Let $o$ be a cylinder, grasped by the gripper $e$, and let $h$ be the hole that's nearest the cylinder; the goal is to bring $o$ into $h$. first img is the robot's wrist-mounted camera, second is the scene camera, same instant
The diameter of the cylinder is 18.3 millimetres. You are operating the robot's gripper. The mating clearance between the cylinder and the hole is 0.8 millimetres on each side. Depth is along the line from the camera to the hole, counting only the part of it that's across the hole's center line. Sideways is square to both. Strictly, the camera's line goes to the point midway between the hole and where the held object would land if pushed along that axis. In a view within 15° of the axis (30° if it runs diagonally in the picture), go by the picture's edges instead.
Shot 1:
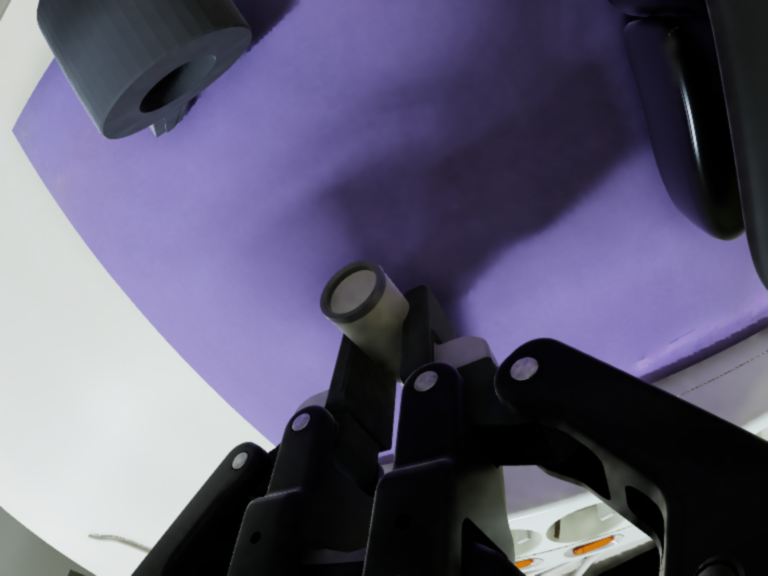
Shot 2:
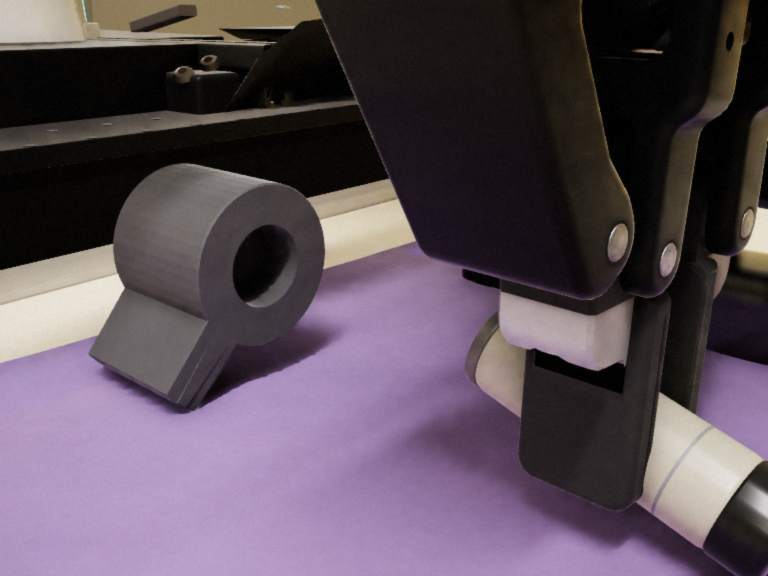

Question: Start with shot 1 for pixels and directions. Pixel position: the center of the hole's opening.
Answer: [177, 84]
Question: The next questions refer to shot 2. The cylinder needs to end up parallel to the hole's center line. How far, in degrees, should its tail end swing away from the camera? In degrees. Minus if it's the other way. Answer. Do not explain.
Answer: -6
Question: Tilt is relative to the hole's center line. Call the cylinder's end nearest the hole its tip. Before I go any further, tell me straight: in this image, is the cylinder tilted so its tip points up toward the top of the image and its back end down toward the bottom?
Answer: Yes
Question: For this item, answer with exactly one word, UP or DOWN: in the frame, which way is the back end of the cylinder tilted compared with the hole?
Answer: DOWN
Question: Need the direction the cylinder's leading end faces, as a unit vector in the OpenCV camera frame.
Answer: [-0.69, -0.49, 0.53]
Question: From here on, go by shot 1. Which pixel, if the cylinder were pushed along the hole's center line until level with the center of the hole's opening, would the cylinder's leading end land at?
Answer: [198, 70]
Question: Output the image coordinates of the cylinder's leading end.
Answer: [349, 287]
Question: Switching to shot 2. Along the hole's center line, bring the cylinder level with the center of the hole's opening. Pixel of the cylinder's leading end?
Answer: [281, 273]
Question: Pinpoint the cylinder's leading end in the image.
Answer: [494, 341]
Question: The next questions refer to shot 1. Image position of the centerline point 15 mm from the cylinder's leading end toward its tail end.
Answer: [379, 320]
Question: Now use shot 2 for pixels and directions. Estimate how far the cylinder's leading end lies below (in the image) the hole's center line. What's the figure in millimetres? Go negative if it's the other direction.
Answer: 0
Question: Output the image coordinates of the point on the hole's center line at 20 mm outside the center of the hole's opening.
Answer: [325, 285]
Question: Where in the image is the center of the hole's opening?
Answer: [266, 266]
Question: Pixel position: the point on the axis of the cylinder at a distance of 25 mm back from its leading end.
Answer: [601, 414]
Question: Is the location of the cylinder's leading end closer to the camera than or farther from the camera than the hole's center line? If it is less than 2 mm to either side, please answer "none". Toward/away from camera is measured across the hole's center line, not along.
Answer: farther
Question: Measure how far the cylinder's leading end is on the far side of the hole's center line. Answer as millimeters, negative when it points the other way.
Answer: 5
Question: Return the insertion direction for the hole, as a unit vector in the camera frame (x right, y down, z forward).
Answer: [-0.74, -0.23, 0.63]
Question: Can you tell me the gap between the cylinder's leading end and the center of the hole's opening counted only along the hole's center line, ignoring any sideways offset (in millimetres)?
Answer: 62
